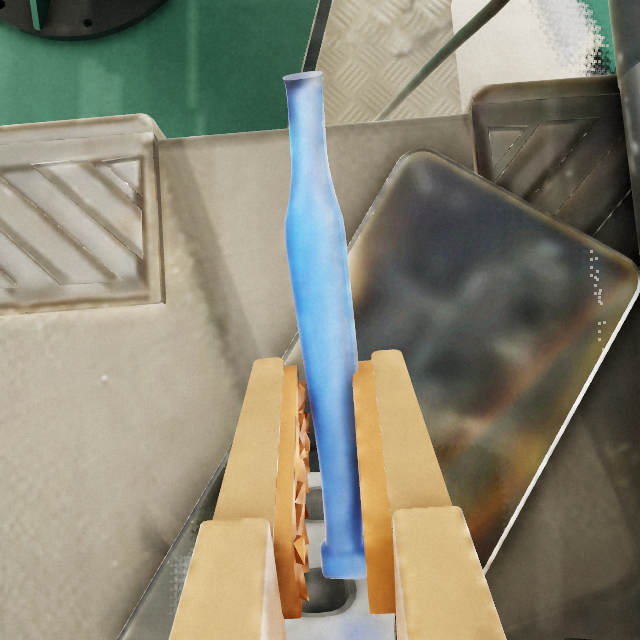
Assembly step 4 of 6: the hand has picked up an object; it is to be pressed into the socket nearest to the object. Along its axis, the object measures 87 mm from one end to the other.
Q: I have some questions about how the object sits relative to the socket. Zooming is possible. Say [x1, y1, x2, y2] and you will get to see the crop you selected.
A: [220, 360, 500, 640]
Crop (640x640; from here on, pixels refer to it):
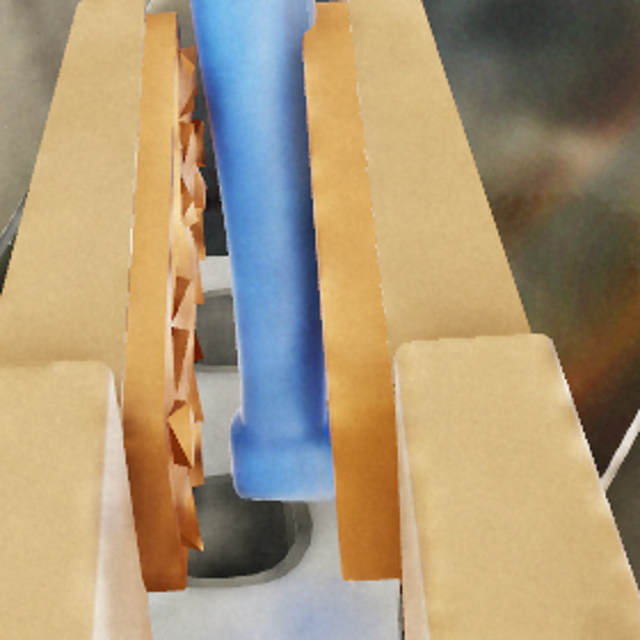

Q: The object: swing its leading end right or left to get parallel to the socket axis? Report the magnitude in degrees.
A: 1° left

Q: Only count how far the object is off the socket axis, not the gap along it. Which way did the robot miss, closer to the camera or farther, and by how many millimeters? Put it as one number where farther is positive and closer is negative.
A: -2.3 mm

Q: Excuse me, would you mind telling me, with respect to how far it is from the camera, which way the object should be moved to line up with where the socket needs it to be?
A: Farther from the camera

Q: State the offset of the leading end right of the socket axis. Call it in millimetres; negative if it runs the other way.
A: 6.1

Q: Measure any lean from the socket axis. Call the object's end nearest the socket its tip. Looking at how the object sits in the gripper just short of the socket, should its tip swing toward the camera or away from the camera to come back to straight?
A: Its tip should swing 5° toward the camera.

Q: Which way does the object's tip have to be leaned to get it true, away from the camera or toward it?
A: Toward

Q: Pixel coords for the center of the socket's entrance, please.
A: (214, 528)

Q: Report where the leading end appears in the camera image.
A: (290, 497)

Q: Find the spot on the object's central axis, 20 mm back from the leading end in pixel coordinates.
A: (272, 310)

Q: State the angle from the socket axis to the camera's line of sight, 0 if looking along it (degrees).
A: 43

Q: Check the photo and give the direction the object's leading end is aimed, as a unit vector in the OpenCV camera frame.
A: [0.08, 0.84, 0.54]

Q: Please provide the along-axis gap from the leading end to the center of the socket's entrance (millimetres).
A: 4.8

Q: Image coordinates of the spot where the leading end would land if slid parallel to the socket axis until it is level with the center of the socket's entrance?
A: (294, 543)

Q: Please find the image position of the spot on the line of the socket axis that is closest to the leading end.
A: (209, 483)
